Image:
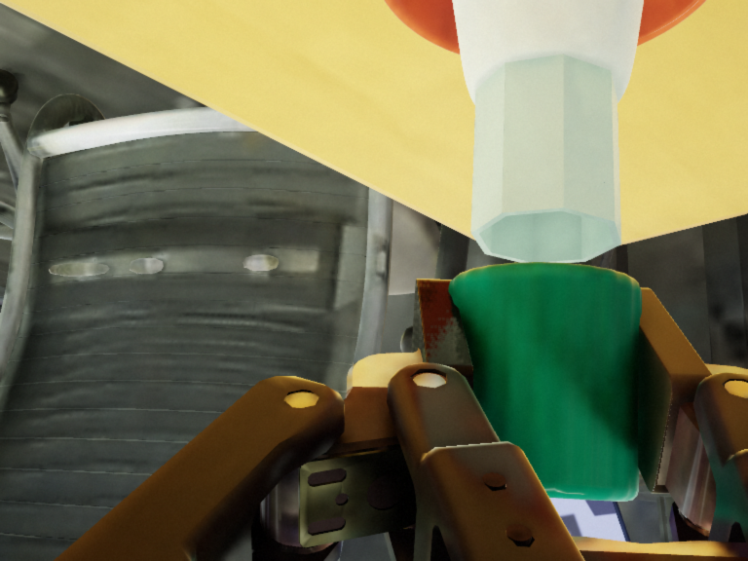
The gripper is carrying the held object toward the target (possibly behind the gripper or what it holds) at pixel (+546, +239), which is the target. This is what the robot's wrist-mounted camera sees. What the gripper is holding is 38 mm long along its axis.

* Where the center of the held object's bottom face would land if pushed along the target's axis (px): [543, 227]
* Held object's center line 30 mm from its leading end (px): [540, 447]
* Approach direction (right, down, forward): [0.06, -0.94, 0.34]

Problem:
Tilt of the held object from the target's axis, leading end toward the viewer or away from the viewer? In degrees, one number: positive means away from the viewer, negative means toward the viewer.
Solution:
-7

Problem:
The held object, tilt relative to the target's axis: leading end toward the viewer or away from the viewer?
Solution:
Toward

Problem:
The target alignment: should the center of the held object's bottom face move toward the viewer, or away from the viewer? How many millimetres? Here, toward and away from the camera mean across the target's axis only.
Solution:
Away, 5.6 mm
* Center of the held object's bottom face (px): [543, 281]
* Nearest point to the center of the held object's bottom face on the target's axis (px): [546, 291]

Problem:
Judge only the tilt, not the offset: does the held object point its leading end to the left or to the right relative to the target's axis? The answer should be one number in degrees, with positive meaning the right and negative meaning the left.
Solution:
+1

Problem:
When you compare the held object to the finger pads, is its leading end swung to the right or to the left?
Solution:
Right
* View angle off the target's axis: 67°
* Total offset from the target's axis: 5.6 mm
